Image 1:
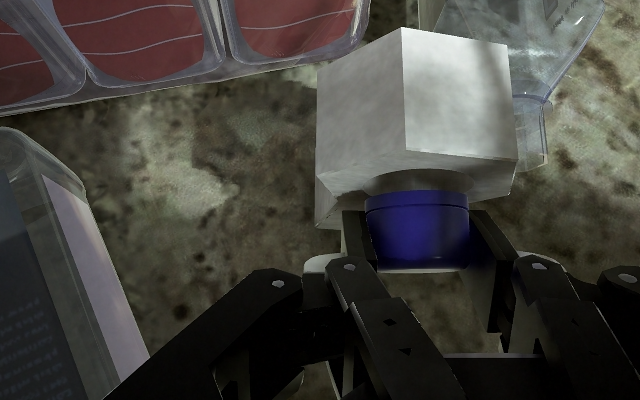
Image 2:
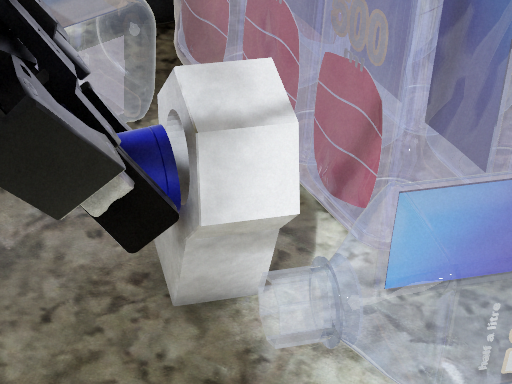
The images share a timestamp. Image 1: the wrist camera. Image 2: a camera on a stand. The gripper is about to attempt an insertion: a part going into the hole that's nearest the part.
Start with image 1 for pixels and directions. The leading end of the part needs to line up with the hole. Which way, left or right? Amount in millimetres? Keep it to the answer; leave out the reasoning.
0.9 mm right
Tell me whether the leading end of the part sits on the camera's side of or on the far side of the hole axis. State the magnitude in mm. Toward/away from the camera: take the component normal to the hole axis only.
4.3 mm to the far side
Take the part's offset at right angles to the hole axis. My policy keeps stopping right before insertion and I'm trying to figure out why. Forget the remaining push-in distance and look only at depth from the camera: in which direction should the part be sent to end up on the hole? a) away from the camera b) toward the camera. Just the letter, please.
b
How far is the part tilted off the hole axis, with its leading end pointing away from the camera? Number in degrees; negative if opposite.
-5
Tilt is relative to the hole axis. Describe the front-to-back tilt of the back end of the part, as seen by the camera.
Leaning away from the camera
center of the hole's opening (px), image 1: (417,186)
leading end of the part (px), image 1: (415,200)
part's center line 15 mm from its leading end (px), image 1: (417,248)
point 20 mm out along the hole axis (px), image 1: (420,251)
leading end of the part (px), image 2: (168,168)
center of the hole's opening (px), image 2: (177,157)
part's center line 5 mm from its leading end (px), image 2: (154,171)
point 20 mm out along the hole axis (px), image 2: (120,163)
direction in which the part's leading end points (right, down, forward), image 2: [0.95, -0.20, 0.24]
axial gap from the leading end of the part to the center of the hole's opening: 3.1 mm
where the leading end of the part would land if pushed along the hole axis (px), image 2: (177,167)
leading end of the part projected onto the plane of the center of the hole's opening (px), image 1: (414,191)
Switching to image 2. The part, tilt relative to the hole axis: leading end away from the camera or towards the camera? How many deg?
2 degrees towards
